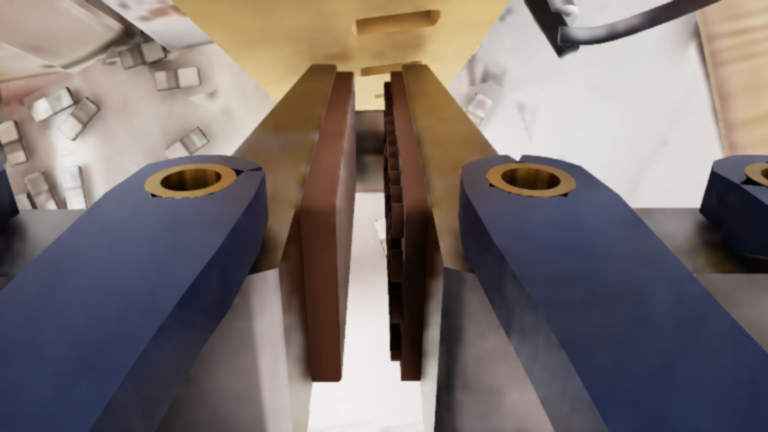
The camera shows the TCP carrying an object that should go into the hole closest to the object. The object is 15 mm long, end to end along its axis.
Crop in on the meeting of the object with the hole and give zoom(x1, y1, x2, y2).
zoom(270, 10, 470, 210)
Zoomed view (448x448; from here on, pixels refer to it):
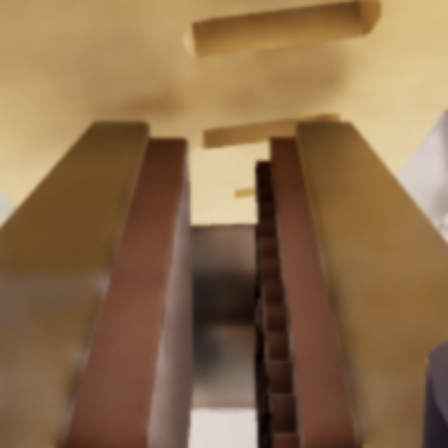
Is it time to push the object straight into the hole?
Not yet. Swing the object's tail end 5.8° to the right and 4.5° away from the viewer, pivoting on its leading end. Move the object 5 mm to the right and 4 mm away from the viewer. Then guide it straight in.
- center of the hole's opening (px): (268,131)
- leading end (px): (220,226)
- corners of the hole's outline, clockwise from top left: (195,130), (344,111), (336,132), (197,150)
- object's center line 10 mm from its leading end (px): (223,346)
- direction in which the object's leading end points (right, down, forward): [-0.03, -1.00, 0.03]
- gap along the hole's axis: 8 mm
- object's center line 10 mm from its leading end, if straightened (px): (235,346)
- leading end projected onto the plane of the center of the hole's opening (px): (207,130)
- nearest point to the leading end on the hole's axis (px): (280,224)
